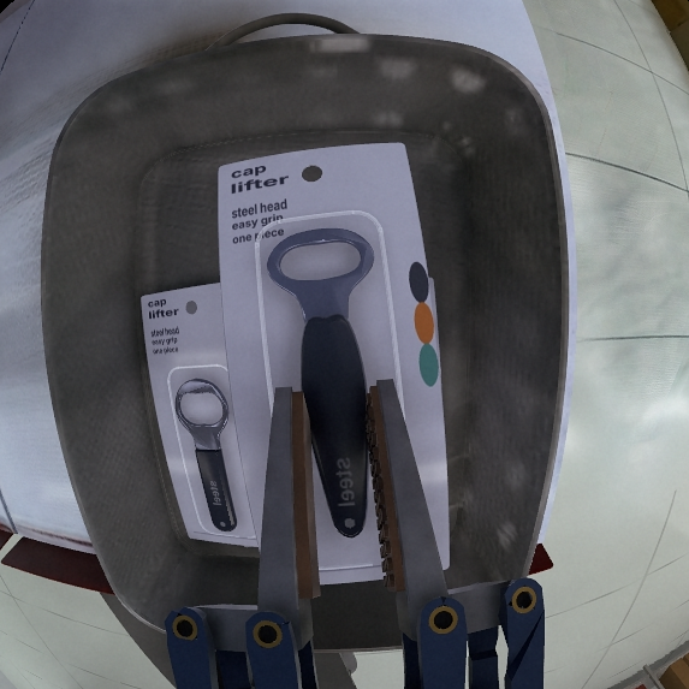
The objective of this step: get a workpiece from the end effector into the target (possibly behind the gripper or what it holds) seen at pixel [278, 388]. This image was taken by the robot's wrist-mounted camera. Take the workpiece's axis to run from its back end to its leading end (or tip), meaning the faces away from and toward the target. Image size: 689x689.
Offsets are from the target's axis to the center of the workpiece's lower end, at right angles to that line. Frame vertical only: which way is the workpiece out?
Toward the top

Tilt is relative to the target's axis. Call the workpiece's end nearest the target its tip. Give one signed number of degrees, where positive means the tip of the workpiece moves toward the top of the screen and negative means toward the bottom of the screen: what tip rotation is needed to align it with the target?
8

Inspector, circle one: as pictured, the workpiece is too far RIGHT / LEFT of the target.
Right
